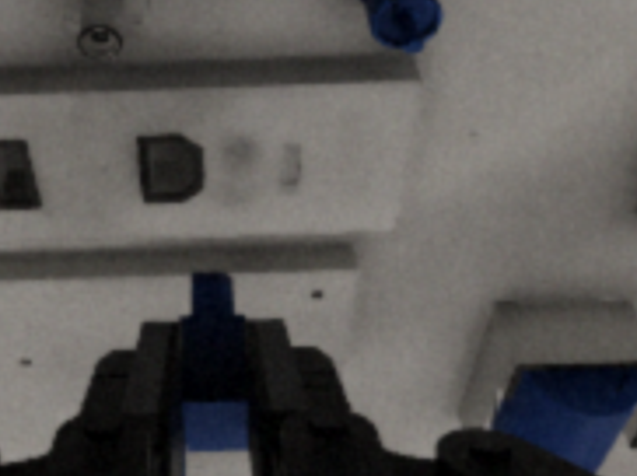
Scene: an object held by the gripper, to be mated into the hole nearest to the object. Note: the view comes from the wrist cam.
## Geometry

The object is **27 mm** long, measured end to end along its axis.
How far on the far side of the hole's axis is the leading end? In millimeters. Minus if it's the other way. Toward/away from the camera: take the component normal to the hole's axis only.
-0.2
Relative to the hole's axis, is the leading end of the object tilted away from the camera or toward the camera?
toward
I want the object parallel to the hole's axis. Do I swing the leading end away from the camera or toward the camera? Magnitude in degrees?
away, 4°
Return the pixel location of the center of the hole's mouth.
[171, 170]
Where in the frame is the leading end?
[213, 294]
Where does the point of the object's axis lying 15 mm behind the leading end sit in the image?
[215, 365]
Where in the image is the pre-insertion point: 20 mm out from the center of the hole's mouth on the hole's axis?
[171, 241]
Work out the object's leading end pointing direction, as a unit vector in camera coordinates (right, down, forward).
[0.00, -0.70, 0.71]
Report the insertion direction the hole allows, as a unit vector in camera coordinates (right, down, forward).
[-0.01, -0.65, 0.76]
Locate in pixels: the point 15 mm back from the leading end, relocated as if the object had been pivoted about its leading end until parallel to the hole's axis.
[216, 362]
